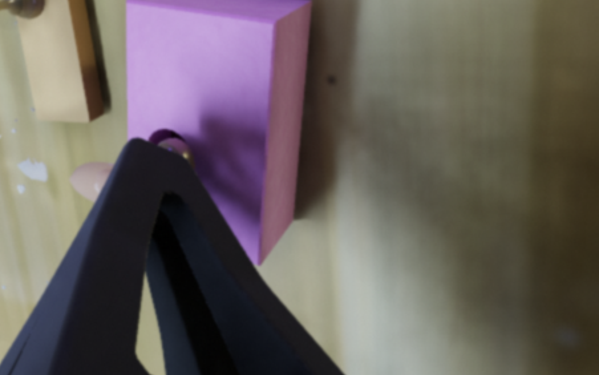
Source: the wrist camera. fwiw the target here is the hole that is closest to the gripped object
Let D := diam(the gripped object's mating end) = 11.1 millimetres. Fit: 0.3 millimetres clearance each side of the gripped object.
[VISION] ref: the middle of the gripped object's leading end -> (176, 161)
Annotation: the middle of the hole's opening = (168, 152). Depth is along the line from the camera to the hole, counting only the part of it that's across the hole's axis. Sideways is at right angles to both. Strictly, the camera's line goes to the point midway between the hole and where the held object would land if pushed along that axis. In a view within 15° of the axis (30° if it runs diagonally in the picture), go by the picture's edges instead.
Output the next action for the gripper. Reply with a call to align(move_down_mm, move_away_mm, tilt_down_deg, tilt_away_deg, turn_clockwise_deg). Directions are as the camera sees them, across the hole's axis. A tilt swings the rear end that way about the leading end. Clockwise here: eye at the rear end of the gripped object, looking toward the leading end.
align(-2.9, 2.4, 14, 0, 0)
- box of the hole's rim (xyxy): [147, 128, 190, 175]
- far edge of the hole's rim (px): (153, 164)
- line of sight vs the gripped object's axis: 40°
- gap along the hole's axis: 2.8 mm
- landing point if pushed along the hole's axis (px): (182, 157)
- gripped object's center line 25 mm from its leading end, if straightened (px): (115, 210)
